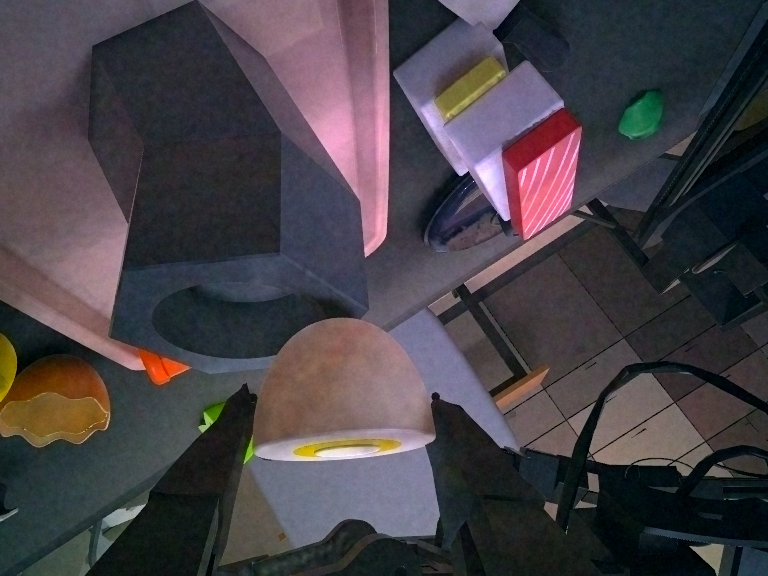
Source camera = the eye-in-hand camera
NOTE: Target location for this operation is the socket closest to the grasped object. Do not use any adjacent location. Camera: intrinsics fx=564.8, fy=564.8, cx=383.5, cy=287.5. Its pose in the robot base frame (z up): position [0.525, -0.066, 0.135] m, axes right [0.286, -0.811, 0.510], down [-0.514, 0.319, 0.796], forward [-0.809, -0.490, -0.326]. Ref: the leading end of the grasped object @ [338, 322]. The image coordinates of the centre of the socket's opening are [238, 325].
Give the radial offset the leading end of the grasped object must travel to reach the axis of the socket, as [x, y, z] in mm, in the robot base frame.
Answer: [-10.6, 19.8, -10.1]
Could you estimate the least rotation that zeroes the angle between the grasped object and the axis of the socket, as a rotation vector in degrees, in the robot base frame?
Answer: [-2, 7, -3]
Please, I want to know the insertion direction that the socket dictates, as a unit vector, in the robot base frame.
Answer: [0.00, -0.45, -0.89]
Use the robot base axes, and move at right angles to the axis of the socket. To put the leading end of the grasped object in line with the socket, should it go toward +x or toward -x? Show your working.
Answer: Move to the right ≈ -23.5 mm, along [0.15, -0.88, 0.45]
Move away from the viewer ≈ 7.2 mm, along [-0.99, -0.13, 0.07]
x: -23.5 × 0.15 + 7.2 × -0.99 = -10.7 mm
Answer: -x
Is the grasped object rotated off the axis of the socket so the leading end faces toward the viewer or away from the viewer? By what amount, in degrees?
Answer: toward, 8°
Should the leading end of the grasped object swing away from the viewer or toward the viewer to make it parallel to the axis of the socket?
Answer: away
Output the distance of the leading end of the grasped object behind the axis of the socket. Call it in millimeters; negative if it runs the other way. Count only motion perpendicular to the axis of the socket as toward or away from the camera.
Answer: -7.2
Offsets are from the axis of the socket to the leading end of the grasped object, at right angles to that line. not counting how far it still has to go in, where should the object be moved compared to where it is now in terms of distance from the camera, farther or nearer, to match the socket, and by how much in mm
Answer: farther, 7.2 mm
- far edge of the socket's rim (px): [243, 358]
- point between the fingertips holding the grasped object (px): [344, 399]
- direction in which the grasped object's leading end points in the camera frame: [-0.08, -0.92, 0.39]
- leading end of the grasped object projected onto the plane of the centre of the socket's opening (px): [337, 310]
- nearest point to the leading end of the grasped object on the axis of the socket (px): [237, 337]
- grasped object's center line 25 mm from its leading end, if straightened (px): [343, 426]
